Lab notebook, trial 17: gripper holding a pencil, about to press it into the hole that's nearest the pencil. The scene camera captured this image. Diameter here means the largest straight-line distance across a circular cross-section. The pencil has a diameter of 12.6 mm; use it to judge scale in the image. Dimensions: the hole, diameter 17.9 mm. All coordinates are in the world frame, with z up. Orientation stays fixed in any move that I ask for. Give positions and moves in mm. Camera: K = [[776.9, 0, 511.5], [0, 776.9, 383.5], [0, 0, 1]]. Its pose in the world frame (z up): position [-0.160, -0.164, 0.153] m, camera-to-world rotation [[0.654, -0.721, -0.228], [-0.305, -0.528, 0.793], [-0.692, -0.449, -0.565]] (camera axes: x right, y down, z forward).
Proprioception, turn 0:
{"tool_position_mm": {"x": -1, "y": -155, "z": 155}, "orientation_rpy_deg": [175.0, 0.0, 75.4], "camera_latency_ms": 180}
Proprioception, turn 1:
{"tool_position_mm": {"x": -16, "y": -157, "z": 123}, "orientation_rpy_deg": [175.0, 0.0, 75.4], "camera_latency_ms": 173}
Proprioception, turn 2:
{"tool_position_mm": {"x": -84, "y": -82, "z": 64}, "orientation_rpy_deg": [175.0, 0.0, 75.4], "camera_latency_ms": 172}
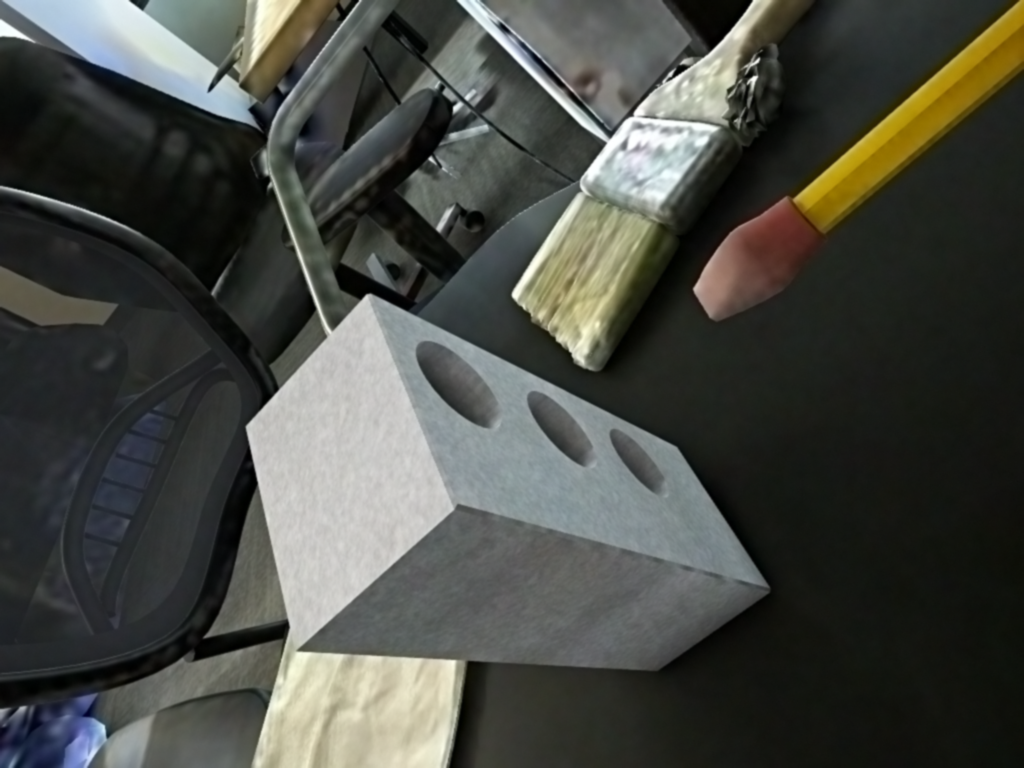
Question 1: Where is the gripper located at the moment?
{"x": -84, "y": -82, "z": 64}
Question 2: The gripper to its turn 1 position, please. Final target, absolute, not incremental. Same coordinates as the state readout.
{"x": -16, "y": -157, "z": 123}
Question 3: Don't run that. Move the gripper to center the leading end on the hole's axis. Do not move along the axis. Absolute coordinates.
{"x": -84, "y": -83, "z": 66}
